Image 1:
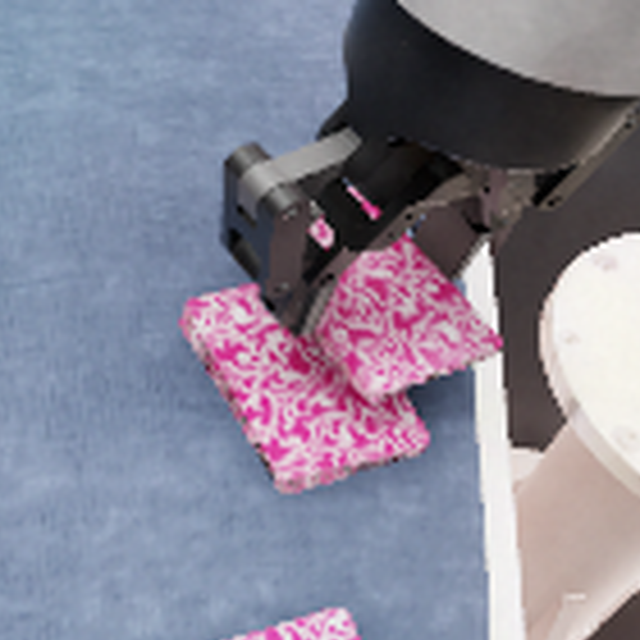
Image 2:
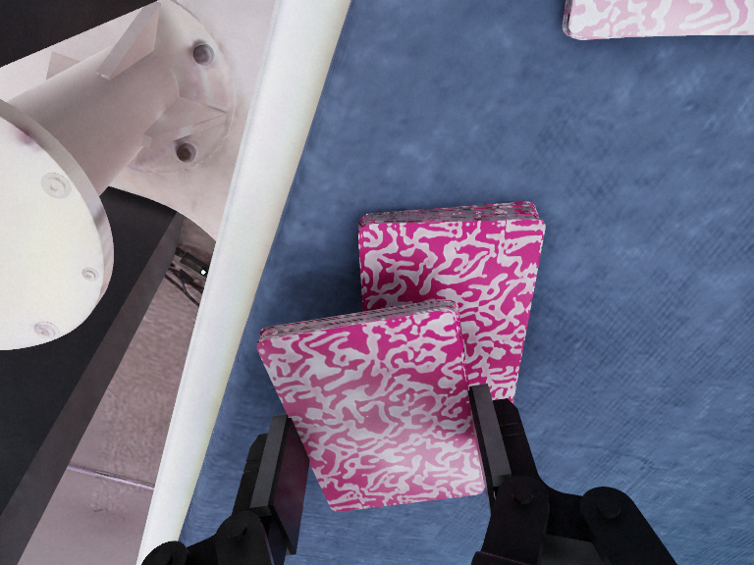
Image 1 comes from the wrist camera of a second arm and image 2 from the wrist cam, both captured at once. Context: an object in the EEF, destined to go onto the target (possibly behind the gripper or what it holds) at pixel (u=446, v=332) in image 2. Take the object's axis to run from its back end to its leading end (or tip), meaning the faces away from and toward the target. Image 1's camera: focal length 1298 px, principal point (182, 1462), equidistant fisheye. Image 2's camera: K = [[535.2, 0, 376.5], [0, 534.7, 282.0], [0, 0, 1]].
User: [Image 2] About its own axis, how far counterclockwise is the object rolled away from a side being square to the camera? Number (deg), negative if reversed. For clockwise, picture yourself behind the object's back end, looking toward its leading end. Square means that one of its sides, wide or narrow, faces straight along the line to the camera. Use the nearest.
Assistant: 11

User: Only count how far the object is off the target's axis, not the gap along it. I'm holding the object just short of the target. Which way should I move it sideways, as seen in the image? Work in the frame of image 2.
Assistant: Right.

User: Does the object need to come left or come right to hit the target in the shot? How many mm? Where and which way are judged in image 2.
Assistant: Right, 25.5 mm

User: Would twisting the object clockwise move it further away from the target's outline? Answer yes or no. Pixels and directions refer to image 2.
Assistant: No

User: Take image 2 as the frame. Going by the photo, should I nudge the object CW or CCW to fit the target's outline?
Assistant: Nudge it 11° CW.

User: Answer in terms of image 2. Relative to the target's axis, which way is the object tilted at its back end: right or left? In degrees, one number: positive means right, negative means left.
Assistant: -3

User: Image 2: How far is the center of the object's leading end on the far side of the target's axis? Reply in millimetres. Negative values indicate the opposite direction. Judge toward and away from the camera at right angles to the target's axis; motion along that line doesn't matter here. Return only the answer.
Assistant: 10.7

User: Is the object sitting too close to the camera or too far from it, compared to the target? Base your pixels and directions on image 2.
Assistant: Too far
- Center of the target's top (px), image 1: (306, 367)
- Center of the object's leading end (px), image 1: (362, 291)
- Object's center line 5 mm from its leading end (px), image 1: (365, 283)
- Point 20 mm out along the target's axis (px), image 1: (314, 339)
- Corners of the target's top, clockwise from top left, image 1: (180, 299), (330, 265), (432, 444), (280, 482)
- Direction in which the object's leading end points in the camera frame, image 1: [-0.10, -0.23, 0.97]
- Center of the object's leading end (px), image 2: (384, 414)
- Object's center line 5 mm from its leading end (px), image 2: (384, 426)
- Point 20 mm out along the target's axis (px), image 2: (456, 372)
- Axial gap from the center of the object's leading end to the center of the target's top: 23.7 mm
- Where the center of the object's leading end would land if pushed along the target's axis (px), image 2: (380, 365)
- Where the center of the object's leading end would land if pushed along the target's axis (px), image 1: (350, 325)
